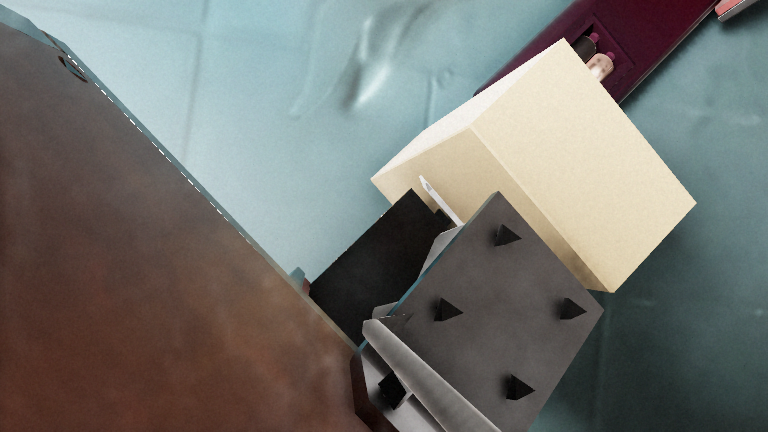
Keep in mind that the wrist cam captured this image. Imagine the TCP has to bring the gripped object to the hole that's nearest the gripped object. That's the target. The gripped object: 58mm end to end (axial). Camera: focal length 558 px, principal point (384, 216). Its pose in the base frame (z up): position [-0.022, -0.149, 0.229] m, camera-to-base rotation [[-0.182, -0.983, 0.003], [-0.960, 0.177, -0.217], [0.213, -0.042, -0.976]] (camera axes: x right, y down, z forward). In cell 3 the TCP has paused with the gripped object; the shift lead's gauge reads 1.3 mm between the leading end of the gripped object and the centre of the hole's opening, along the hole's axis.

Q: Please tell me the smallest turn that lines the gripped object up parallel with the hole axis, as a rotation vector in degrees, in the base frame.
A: [-3, -2, 0]
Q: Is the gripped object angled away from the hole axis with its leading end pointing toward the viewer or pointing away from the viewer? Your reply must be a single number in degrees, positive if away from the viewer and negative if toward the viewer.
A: +4
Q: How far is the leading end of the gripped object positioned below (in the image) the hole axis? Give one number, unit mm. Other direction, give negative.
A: -3.3
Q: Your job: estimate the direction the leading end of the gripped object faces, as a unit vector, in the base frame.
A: [0.53, -0.84, -0.07]
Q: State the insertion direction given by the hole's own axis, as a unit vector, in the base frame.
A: [0.53, -0.85, 0.00]
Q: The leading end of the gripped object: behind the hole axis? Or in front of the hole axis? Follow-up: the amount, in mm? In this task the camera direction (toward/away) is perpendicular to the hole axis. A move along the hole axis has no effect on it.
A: 1.6 mm behind
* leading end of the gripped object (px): (444, 215)
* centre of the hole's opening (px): (455, 219)
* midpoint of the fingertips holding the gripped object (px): (315, 337)
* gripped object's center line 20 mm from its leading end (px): (402, 257)
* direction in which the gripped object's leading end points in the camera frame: [0.70, -0.67, 0.25]
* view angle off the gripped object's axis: 71°
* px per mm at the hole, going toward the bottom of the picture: 3.1
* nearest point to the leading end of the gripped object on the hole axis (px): (452, 221)
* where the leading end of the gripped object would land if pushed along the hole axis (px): (447, 212)
